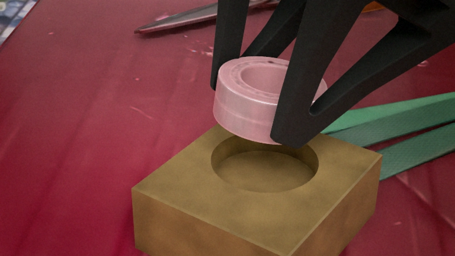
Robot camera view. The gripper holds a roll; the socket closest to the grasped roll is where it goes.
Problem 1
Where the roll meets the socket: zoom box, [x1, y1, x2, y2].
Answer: [170, 20, 370, 220]
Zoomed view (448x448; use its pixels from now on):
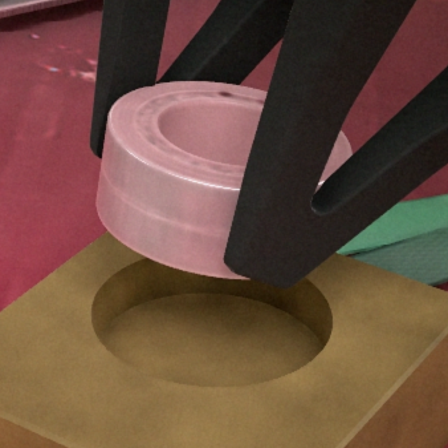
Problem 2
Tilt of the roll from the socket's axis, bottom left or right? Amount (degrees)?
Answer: 7 degrees left
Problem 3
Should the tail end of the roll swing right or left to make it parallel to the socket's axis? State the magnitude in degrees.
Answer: 7 degrees left
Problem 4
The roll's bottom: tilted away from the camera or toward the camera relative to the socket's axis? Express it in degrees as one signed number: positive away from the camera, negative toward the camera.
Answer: -4
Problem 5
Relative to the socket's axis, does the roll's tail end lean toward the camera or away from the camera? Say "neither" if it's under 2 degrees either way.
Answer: away
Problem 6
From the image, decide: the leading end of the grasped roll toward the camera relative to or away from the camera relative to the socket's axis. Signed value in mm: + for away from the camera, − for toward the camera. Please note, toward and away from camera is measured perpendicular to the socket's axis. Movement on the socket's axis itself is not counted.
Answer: +3.8
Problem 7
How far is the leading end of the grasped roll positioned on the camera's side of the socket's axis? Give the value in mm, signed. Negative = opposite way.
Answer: -3.8
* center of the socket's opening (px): (211, 313)
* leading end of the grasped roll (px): (215, 218)
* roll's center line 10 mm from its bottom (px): (224, 166)
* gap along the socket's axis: 17.3 mm
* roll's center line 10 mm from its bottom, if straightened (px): (217, 167)
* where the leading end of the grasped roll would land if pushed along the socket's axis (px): (211, 301)
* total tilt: 8 degrees
